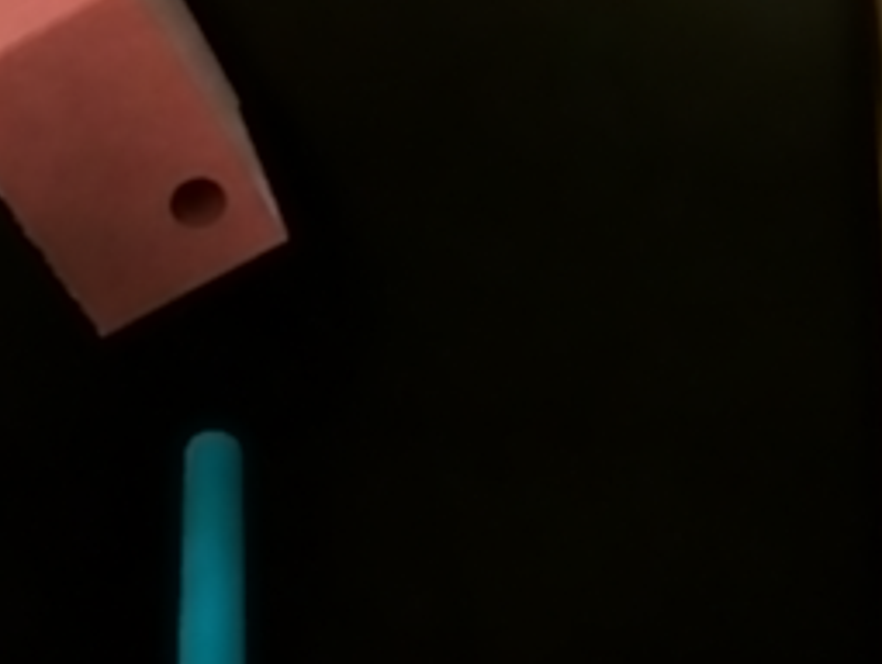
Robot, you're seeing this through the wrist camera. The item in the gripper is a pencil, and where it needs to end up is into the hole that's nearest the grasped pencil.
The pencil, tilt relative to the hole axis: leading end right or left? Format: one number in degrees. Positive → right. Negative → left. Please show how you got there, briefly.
Leading end at (214, 448)
20 mm back along its center line: (212, 561)
If it were straight, that would be at (237, 547)
The difference has a component of 27.7 px left
At about 8.24 px/mm, that's 27.7 / 8.24 = 3.4 mm
Its back end leans asin(3.4 / 20) = 10° that way, so its leading end points right
So: 10

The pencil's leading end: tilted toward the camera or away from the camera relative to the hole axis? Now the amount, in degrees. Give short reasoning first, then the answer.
Leading end at (214, 448)
20 mm back along its center line: (212, 561)
If it were straight, that would be at (237, 547)
The difference has a component of 9.6 px away from the camera
At about 6.11 px/mm, that's 9.6 / 6.11 = 1.6 mm
Its back end leans asin(1.6 / 20) = 5° that way, so its leading end points toward the camera
So: 5 deg toward

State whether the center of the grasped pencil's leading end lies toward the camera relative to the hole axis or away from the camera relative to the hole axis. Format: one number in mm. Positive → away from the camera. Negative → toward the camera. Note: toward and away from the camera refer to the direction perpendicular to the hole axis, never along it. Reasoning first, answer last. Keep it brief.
Leading end at (214, 448), hole at (198, 202)
Gap along the axis ≈ 41.3 mm
Pushed straight in, it lands at (175, 289)
Its miss has a component of 77.6 px away from the camera
Scale that way ≈ 5.67 px/mm
Offset = 77.6 / 5.67 = 13.7 mm
So: 13.7

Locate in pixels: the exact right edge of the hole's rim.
(226, 195)

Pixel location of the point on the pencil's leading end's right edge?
(241, 444)

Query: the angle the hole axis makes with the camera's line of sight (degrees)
28
